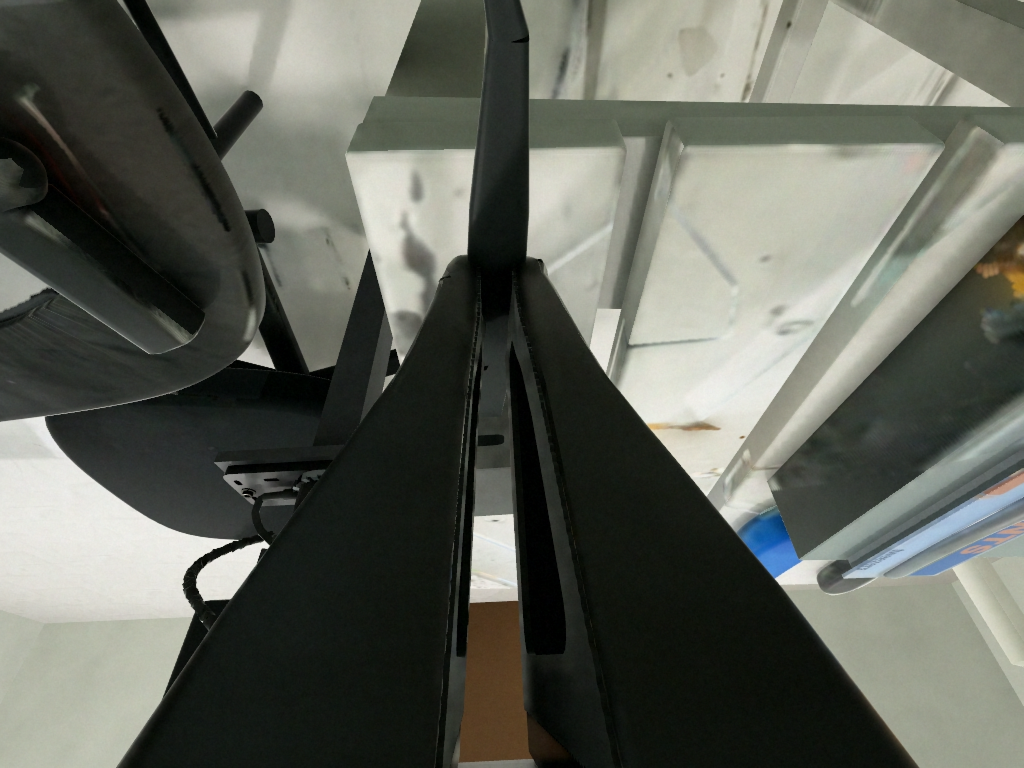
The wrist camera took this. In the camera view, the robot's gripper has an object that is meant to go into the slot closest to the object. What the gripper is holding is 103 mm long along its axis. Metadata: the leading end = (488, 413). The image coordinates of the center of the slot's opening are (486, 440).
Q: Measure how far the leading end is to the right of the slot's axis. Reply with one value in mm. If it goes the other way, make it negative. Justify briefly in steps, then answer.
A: Leading end at (488, 413), slot at (486, 440)
Gap along the axis ≈ 7.4 mm
Pushed straight in, it lands at (491, 429)
Its miss has a component of 6.9 px right
Scale that way ≈ 3.64 px/mm
Offset = 6.9 / 3.64 = 1.9 mm
So: +1.9
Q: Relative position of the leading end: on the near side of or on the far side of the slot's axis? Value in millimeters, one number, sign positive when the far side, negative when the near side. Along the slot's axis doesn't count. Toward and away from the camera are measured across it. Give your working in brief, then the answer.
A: Leading end at (488, 413), slot at (486, 440)
Gap along the axis ≈ 7.4 mm
Pushed straight in, it lands at (491, 429)
Its miss has a component of 9.9 px to the far side
Scale that way ≈ 3.01 px/mm
Offset = 9.9 / 3.01 = 3.3 mm
So: +3.3
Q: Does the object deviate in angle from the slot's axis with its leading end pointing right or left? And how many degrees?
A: Left, 6 degrees
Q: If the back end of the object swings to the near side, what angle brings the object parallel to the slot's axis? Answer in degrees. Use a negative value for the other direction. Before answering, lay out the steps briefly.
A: If it were straight, the object would be seen about 37° from end-on
It's seen about 27° from end-on
Its back end leans 37 - 27 = 10° to the near side, so its leading end points to the far side
So: -10
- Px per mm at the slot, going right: 3.7
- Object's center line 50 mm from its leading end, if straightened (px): (457, 254)
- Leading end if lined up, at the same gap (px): (483, 425)
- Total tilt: 12 degrees
